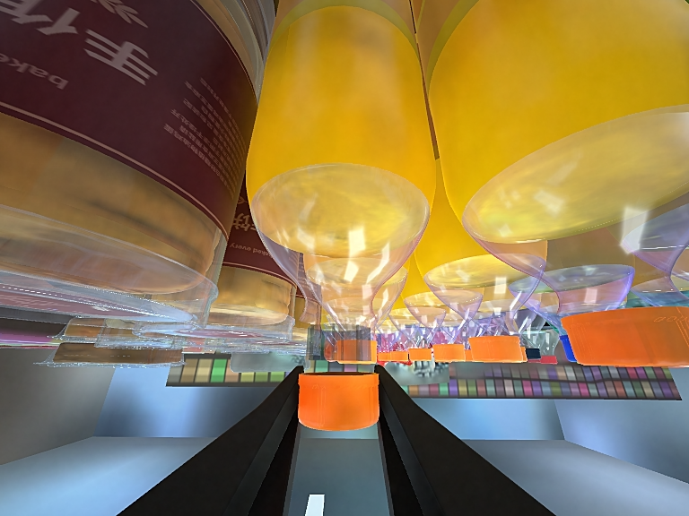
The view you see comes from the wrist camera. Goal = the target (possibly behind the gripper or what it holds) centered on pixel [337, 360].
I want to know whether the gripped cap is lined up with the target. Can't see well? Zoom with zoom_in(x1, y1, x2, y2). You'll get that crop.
zoom_in(290, 330, 410, 450)
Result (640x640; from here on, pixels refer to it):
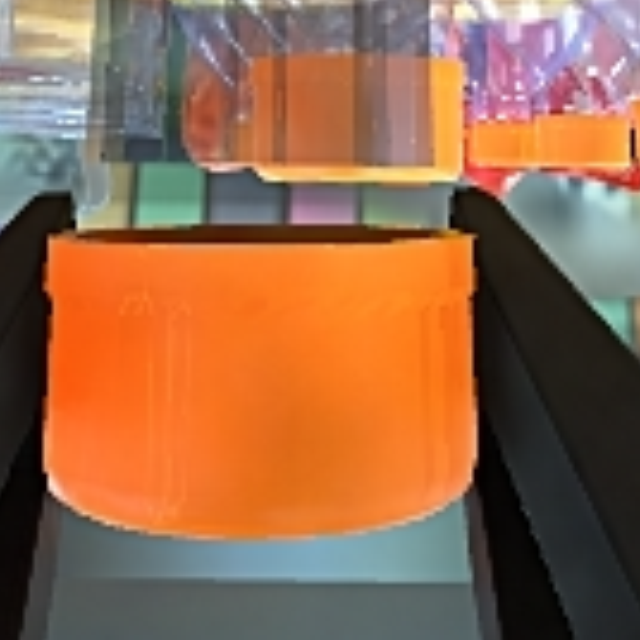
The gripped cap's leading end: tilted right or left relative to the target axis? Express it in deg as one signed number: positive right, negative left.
-1
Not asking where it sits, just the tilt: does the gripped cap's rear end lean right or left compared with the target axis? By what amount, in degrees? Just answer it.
1° right
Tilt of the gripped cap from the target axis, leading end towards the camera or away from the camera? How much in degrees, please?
0°
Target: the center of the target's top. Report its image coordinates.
(256, 165)
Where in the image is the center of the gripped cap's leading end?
(261, 233)
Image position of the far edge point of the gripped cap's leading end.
(261, 224)
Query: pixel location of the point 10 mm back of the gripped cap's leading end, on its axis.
(261, 387)
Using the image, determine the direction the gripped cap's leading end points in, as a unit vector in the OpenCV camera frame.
[0.00, -0.92, 0.38]
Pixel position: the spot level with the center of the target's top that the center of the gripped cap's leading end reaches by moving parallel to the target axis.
(263, 165)
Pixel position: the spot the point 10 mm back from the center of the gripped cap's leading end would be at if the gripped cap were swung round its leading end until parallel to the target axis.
(259, 387)
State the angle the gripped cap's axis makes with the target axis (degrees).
1
